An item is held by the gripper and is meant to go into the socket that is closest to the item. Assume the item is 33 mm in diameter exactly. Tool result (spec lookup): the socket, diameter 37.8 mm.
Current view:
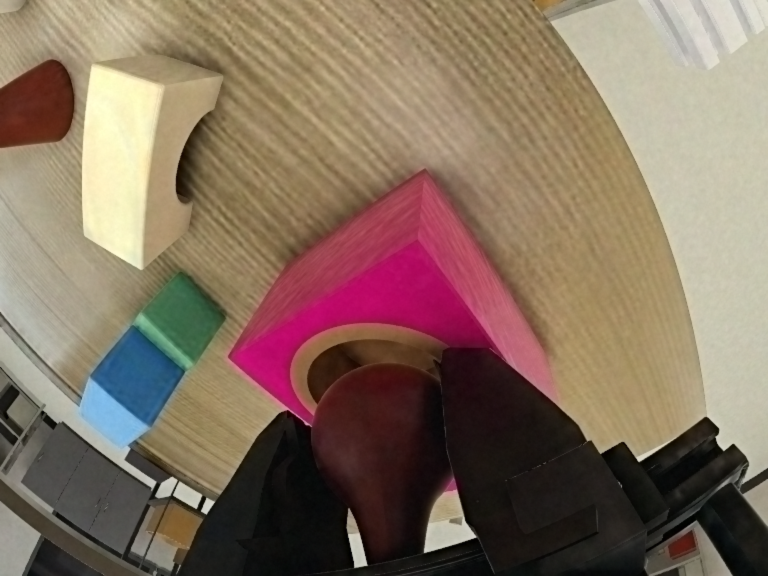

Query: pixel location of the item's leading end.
[386, 408]
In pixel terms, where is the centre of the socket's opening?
[382, 395]
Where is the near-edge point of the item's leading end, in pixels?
[393, 358]
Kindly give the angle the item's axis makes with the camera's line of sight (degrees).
43°
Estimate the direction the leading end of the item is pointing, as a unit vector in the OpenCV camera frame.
[-0.03, -0.41, 0.91]
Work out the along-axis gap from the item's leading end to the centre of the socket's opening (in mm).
4.2 mm
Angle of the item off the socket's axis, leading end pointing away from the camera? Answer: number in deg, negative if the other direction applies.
12
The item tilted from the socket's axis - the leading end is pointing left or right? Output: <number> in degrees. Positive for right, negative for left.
-8
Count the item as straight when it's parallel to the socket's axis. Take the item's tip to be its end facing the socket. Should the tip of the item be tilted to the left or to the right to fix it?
The tip should be tilted to the right.
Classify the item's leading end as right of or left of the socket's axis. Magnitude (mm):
right, 1.5 mm
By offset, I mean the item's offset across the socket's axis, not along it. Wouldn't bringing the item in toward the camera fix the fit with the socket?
No
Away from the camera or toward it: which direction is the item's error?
Toward the camera.
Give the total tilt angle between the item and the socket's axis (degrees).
14°
